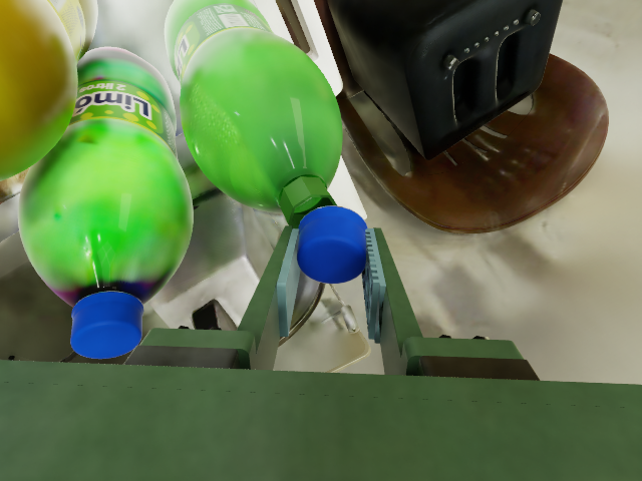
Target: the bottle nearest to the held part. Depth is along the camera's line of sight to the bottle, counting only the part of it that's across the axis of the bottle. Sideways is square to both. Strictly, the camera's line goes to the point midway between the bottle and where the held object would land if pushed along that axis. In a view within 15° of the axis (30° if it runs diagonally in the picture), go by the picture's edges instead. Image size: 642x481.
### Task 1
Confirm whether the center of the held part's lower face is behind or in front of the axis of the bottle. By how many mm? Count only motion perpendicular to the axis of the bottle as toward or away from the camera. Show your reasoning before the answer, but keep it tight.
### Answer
Leading end at (333, 233), bottle at (313, 215)
Gap along the axis ≈ 12.0 mm
Pushed straight on, it lands at (323, 216)
Its miss has a component of 5.6 px away from the viewer
Scale that way ≈ 1.52 px/mm
Offset = 5.6 / 1.52 = 3.7 mm
So: behind, 3.7 mm

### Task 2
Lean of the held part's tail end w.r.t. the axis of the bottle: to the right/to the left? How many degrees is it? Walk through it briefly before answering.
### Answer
Leading end at (333, 233)
10 mm back along its center line: (332, 248)
If it were straight, that would be at (341, 247)
The difference has a component of 8.6 px to the left
At about 2.32 px/mm, that's 8.6 / 2.32 = 3.7 mm
Its tail end leans asin(3.7 / 10) = 22° that way, so its leading end points to the right
So: left, 22 degrees

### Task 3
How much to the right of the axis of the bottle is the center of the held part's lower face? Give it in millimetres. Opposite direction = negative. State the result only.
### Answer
3.7

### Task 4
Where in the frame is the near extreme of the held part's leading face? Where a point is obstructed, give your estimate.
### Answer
(320, 206)

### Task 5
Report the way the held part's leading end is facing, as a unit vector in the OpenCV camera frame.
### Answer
[0.05, -0.70, 0.71]
